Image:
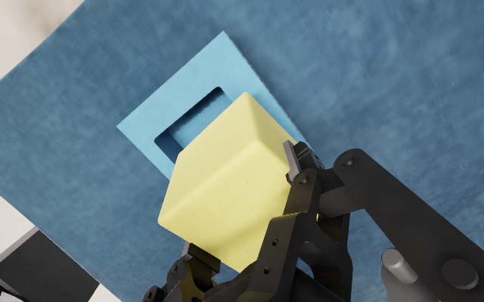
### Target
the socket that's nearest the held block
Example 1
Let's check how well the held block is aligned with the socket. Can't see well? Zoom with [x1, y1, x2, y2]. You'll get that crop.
[80, 2, 380, 302]
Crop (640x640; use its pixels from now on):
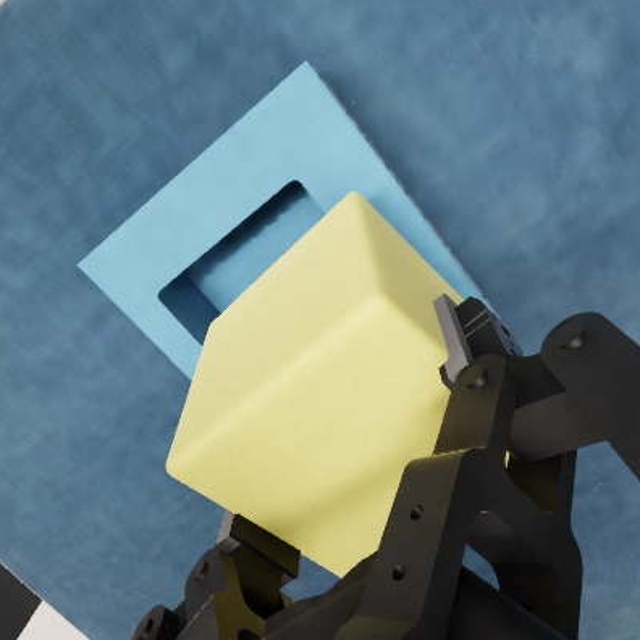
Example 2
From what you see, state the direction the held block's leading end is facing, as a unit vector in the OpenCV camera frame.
[-0.05, -0.52, 0.85]
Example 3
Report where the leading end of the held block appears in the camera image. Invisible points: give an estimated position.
(349, 324)
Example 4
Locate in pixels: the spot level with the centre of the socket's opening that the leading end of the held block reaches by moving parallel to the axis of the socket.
(350, 306)
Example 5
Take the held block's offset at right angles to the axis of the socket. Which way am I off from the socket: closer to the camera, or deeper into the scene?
Closer to the camera.
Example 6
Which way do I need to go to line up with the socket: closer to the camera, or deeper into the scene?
Deeper into the scene.
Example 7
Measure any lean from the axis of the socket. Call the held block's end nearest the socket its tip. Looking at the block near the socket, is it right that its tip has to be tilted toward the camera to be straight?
No
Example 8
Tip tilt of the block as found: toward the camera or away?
As found, the tip is tilted 9° toward the camera.
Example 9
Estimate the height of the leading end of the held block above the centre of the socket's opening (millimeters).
18.4
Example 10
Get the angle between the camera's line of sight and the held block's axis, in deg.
32
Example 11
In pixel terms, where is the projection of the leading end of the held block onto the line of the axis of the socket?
(277, 328)
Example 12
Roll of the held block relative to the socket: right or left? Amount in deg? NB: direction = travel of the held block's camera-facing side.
5 deg left
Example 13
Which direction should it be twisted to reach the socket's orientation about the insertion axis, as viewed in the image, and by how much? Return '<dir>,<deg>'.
clockwise,5
